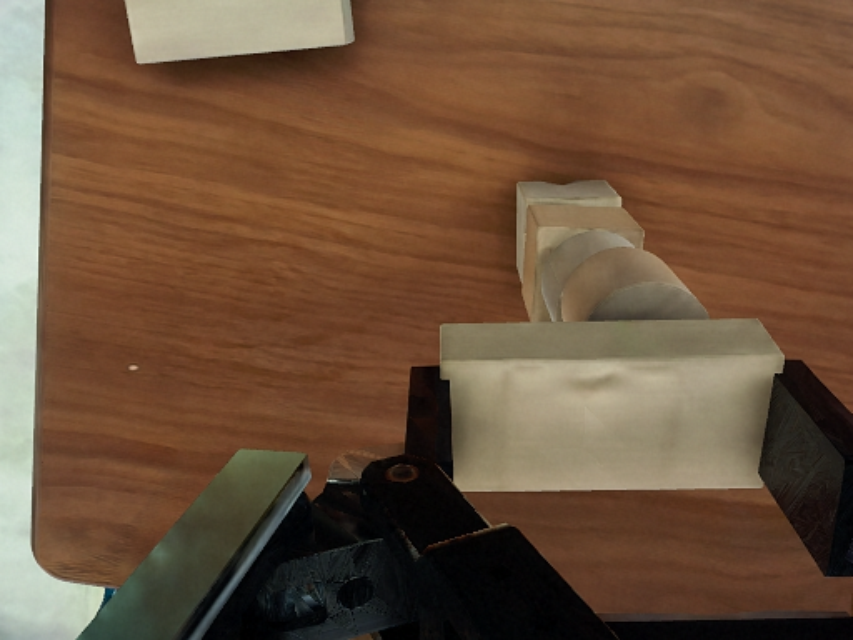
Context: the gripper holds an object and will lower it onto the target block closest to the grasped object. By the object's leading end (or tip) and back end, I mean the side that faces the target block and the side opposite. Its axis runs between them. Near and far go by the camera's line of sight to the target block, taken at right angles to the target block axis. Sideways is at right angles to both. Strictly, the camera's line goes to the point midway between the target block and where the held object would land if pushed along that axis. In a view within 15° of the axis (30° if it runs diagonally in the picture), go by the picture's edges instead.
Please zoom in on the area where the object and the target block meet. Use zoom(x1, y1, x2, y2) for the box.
zoom(330, 90, 830, 590)
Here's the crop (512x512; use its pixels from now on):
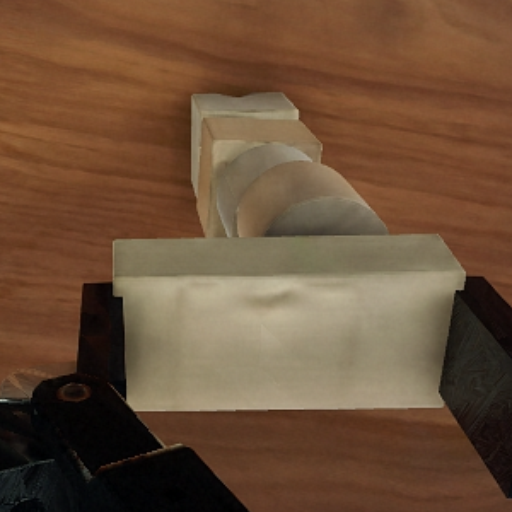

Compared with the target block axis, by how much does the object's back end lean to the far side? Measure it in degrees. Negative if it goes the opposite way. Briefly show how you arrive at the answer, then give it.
If it were straight, the object would be seen about 25° from end-on
It's seen about 31° from end-on
Its back end leans 31 - 25 = 6° to the far side, so its leading end points to the near side
Final answer: 6

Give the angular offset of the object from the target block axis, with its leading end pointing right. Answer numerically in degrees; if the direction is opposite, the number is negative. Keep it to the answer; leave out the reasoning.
4

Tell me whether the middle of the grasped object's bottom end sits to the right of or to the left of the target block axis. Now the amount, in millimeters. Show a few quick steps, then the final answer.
Leading end at (271, 302), target block at (324, 264)
Gap along the axis ≈ 14.1 mm
Pushed straight on, it lands at (259, 275)
Its miss has a component of 62.5 px left
Scale that way ≈ 4.93 px/mm
Offset = 62.5 / 4.93 = 12.7 mm
Final answer: left, 12.7 mm

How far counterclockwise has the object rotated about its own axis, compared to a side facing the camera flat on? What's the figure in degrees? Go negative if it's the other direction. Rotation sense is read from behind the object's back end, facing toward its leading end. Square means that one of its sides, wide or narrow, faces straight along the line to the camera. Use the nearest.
-18
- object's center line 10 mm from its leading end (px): (279, 329)
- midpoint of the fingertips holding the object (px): (273, 317)
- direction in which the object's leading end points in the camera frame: [0.02, -0.44, 0.90]
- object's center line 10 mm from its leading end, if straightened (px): (280, 323)
